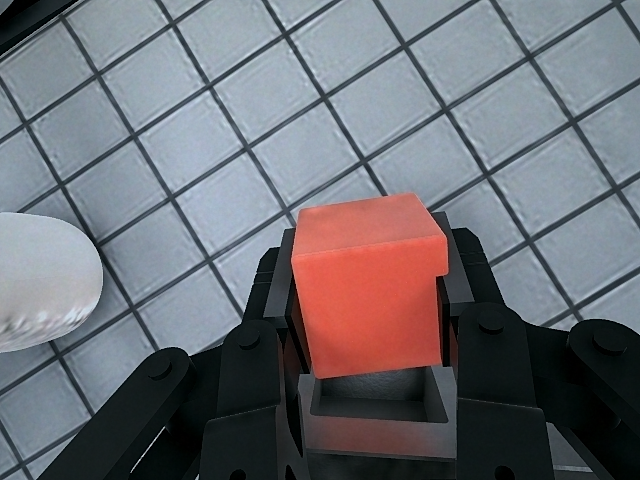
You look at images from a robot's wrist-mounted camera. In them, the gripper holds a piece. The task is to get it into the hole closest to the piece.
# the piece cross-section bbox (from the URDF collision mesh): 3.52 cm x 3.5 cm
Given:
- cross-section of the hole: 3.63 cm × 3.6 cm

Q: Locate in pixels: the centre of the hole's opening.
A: (375, 380)

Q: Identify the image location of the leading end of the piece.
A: (375, 332)

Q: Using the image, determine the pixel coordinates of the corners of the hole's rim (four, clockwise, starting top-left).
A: (320, 348), (426, 353), (449, 423), (309, 415)

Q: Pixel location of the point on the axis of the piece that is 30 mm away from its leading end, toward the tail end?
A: (363, 239)

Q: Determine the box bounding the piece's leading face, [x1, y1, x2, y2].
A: [315, 293, 453, 381]

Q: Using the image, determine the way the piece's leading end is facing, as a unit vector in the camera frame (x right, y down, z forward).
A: [0.16, 0.91, 0.39]

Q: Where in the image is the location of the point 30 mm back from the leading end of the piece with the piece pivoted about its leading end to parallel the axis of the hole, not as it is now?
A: (379, 232)

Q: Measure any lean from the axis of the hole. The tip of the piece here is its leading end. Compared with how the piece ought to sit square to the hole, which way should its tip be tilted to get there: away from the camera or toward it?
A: Toward it

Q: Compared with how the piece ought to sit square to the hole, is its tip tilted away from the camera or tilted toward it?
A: Away from the camera

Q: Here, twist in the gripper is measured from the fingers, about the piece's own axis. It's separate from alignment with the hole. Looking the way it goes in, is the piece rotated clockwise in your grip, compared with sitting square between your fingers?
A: No

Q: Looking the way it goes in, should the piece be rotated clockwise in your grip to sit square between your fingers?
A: Yes

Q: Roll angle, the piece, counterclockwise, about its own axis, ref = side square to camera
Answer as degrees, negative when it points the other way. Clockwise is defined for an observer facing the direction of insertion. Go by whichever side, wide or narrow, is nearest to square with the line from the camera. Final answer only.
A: 2.4

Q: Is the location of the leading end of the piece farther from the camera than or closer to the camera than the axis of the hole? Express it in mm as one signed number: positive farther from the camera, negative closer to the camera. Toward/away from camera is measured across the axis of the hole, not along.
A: 0

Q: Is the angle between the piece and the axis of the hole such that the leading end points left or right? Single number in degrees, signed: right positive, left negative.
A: 7.8

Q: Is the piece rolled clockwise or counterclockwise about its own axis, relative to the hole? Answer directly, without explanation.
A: Counterclockwise

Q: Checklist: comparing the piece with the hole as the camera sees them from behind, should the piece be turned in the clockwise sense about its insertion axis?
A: Yes
